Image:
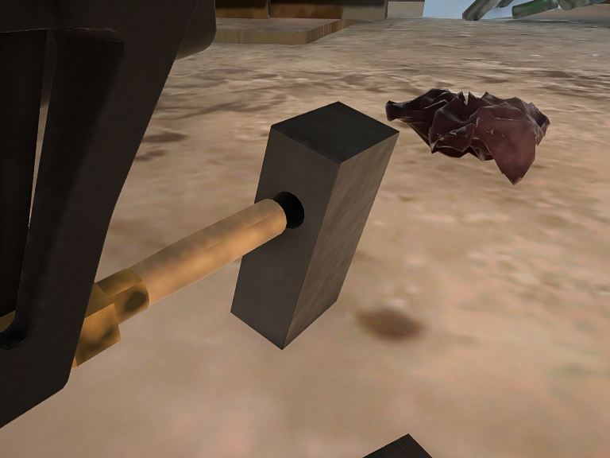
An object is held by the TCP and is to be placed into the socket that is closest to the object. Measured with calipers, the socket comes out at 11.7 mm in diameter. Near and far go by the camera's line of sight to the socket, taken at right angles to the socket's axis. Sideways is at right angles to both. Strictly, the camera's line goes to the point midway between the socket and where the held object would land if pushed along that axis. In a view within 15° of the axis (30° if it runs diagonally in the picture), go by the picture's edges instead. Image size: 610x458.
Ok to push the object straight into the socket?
Not yet. Move the object 1 mm toward the bottom of the picture and 1 mm away from the viewer. Then slide it straight in.
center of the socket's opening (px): (288, 210)
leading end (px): (271, 216)
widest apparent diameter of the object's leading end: 38 px
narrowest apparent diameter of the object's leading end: 26 px
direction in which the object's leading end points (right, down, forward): [0.58, -0.35, 0.74]
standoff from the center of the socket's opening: 9 mm
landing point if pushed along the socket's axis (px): (290, 206)
